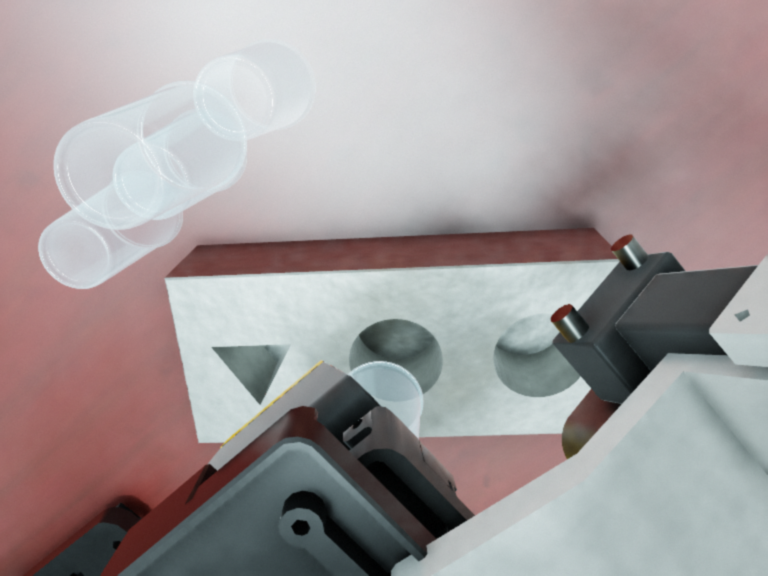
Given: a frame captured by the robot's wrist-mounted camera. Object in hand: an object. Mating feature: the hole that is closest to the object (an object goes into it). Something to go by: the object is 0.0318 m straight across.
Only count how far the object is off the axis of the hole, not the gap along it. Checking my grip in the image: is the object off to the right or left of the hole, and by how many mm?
Left, 5.0 mm
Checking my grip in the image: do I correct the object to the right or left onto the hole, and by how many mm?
Right, 5.0 mm
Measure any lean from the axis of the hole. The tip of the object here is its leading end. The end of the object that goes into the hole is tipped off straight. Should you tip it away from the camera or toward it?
toward
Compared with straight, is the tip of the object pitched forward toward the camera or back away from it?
The tip is pitched back away from the camera.
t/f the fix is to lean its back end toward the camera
false
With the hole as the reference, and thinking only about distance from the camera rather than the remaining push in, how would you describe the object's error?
Further from the camera than the target
